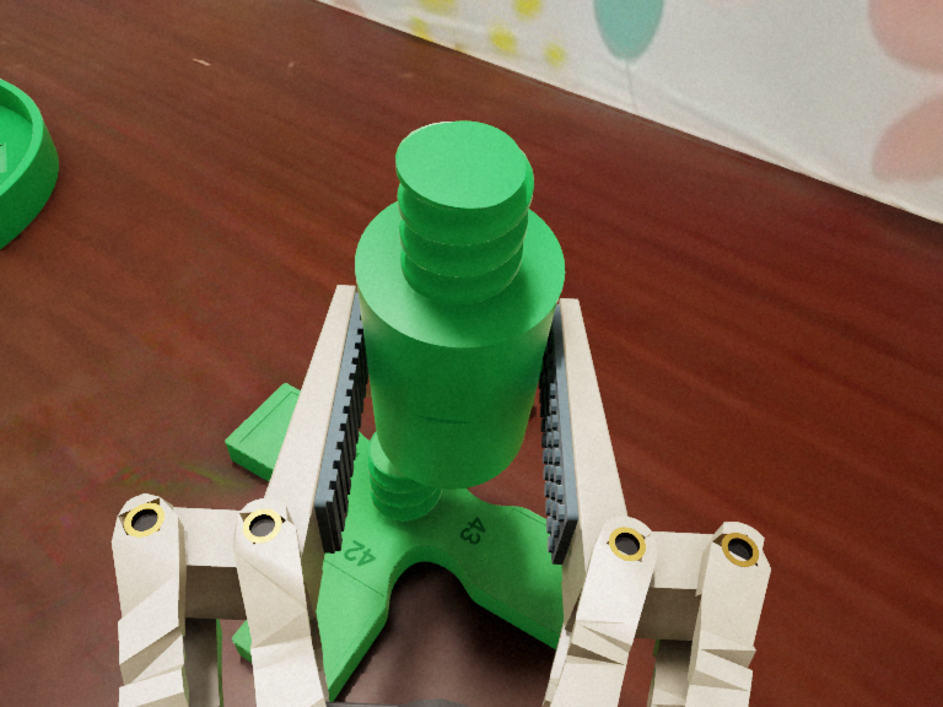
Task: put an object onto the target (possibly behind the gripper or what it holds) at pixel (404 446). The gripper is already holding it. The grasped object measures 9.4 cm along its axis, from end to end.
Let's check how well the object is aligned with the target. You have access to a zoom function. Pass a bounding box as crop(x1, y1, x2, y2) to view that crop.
crop(160, 170, 660, 670)
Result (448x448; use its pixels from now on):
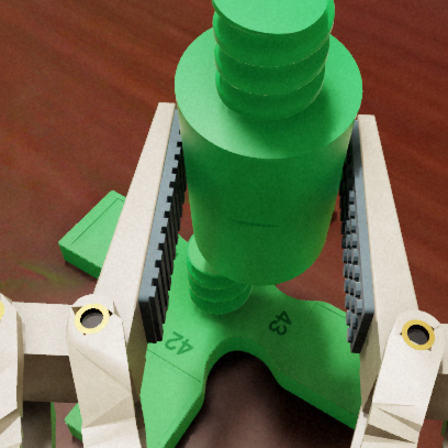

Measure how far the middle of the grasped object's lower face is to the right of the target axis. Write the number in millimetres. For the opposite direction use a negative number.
14

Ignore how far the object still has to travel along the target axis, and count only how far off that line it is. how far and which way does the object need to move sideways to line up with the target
14 mm left
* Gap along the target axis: 21 mm
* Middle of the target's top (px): [218, 247]
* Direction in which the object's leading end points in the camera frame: [-0.05, 0.55, 0.83]

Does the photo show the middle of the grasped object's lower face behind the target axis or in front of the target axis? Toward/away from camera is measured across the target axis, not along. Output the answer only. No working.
In front

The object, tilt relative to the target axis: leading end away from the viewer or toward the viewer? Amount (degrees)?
Away, 9.5°

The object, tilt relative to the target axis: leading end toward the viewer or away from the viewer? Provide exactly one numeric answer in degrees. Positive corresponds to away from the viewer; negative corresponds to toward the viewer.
9.5
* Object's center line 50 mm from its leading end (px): [266, 126]
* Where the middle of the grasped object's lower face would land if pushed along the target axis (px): [259, 260]
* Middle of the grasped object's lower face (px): [260, 222]
